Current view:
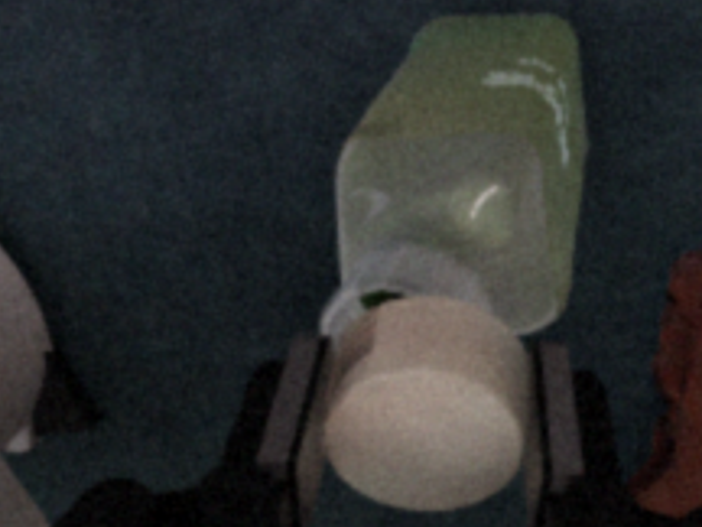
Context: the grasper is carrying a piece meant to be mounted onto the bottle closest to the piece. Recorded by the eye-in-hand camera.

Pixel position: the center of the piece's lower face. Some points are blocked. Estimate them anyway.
(430, 374)
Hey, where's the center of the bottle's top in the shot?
(396, 353)
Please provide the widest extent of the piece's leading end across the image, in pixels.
196 px
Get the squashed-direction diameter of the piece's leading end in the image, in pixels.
145 px
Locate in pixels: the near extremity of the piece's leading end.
(465, 301)
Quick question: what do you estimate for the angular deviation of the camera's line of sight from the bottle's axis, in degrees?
40 degrees
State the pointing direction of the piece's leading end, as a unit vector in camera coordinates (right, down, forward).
[0.17, -0.51, 0.84]
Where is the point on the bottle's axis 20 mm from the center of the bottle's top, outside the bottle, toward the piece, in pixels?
(365, 416)
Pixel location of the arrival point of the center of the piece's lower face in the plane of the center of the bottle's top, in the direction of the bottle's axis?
(435, 362)
